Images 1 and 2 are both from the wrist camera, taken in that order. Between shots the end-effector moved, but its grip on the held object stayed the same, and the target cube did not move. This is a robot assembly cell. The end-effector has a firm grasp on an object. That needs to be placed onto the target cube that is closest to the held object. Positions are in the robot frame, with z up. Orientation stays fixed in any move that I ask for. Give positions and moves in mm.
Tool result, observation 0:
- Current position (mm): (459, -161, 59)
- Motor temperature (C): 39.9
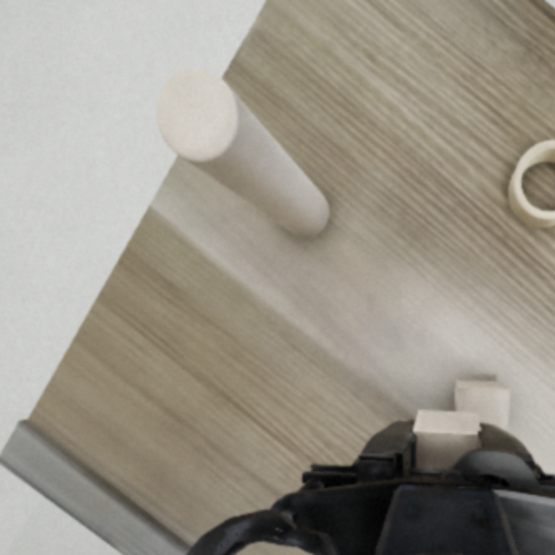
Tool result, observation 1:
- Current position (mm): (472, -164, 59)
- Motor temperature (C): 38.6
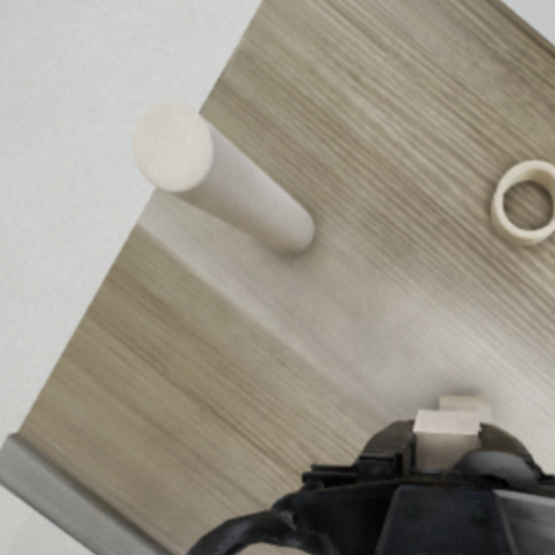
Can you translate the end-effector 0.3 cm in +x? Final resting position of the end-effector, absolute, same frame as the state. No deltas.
(475, -164, 59)

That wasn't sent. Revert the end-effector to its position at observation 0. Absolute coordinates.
(459, -161, 59)
